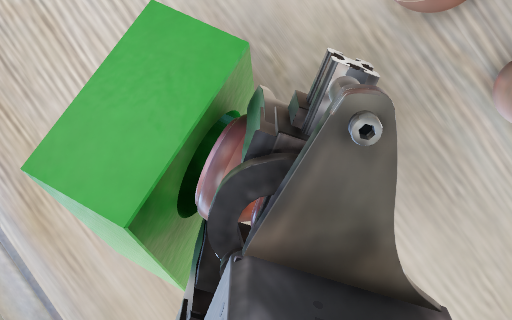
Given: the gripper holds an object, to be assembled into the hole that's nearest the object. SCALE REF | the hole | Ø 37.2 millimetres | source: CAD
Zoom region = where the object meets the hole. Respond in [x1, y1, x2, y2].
[110, 50, 320, 260]
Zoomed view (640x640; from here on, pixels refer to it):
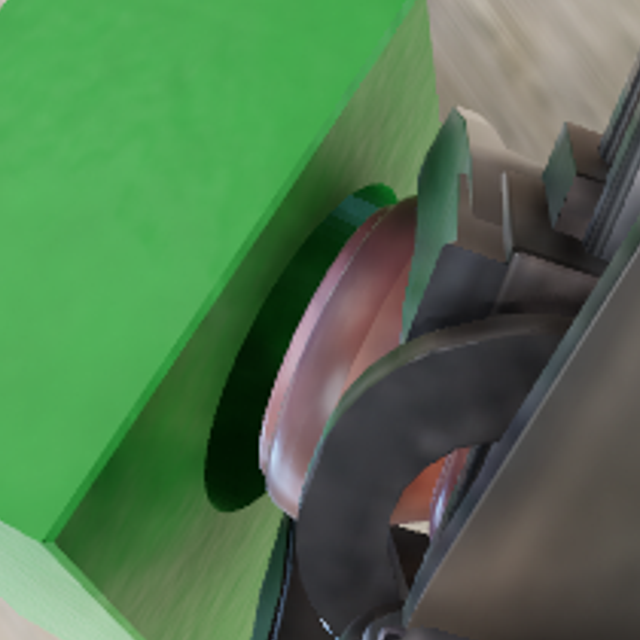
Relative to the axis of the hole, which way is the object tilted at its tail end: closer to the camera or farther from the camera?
farther
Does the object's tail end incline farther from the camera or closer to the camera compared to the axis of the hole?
farther
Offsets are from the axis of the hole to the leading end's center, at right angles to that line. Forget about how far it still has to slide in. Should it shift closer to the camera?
No
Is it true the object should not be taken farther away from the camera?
No
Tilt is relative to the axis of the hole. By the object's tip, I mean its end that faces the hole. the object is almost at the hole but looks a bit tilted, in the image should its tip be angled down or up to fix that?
its tip should be angled up.
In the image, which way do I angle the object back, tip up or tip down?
Tip up
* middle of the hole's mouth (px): (308,350)
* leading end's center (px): (330,340)
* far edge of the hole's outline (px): (353,372)
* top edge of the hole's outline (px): (391,189)
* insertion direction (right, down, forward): [-0.87, -0.44, 0.24]
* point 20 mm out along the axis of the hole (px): (478,438)
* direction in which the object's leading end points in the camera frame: [-0.89, -0.42, 0.16]
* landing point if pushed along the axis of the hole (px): (302,326)
